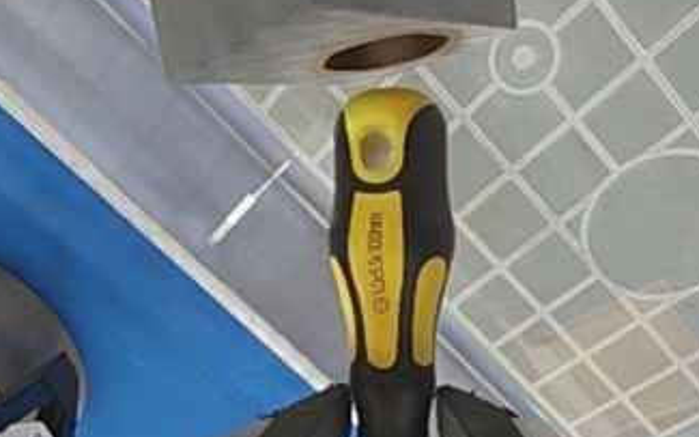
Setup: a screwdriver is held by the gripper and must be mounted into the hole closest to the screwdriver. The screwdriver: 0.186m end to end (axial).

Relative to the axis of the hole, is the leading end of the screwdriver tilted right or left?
right

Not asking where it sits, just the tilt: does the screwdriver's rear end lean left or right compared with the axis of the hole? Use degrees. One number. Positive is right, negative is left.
-9

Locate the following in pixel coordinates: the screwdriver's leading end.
[390, 88]

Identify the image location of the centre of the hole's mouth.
[385, 53]

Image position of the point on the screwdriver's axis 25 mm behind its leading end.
[390, 211]

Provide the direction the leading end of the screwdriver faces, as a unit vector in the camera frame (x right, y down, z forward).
[-0.01, -0.98, -0.21]

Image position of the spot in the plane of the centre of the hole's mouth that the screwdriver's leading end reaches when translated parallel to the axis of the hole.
[384, 53]
